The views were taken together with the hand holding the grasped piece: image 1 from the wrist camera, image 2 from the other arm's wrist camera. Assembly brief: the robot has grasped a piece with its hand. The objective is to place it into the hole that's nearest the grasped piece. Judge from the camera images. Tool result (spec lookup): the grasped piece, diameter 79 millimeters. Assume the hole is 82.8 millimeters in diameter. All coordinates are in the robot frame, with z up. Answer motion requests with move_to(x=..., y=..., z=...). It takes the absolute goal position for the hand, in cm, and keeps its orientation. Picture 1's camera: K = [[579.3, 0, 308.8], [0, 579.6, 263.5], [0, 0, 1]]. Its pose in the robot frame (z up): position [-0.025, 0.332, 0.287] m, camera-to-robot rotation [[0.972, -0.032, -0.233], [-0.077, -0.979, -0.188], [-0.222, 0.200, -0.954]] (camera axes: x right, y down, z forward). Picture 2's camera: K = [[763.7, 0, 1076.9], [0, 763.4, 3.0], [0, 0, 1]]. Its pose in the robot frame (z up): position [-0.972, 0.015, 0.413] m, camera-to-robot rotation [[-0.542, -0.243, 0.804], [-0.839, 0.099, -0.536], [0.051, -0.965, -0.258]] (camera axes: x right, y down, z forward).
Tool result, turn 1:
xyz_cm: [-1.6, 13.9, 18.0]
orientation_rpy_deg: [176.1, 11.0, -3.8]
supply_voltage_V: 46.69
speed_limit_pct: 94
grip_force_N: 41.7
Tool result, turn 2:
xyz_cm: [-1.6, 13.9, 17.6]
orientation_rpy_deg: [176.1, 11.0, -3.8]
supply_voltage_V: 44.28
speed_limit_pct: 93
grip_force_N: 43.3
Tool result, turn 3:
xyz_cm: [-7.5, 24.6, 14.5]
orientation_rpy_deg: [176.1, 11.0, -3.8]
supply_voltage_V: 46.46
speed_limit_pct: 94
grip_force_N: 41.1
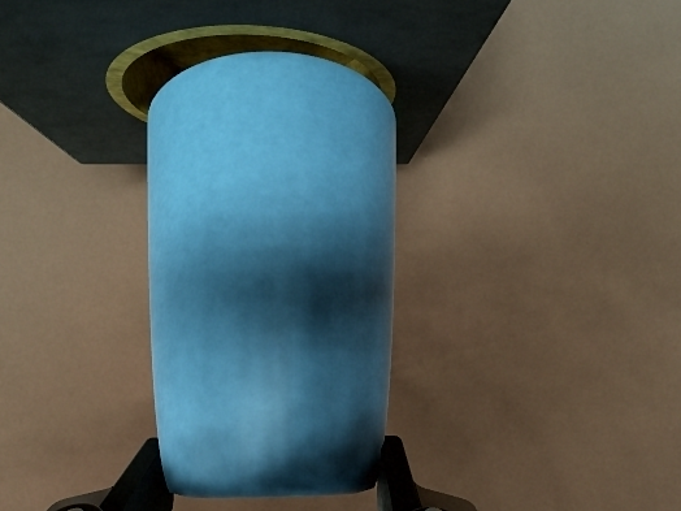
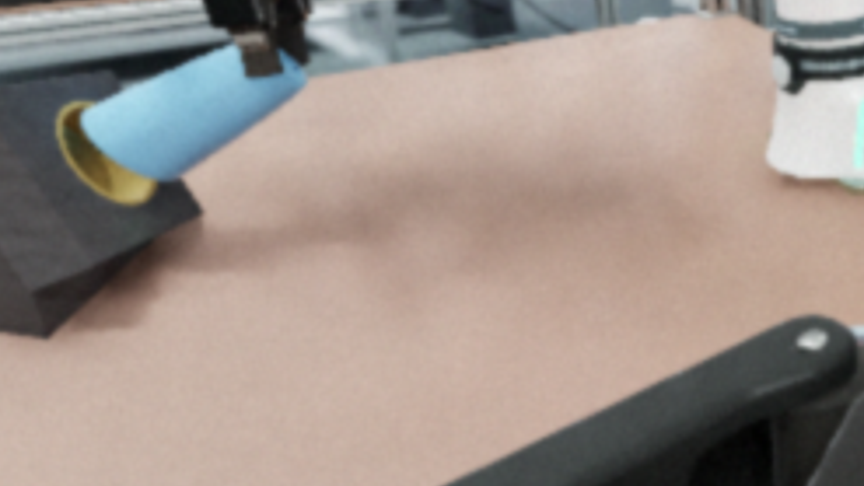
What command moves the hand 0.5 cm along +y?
move_to(x=-7.5, y=25.1, z=14.5)
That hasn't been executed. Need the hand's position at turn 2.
[-1.6, 13.9, 17.6]
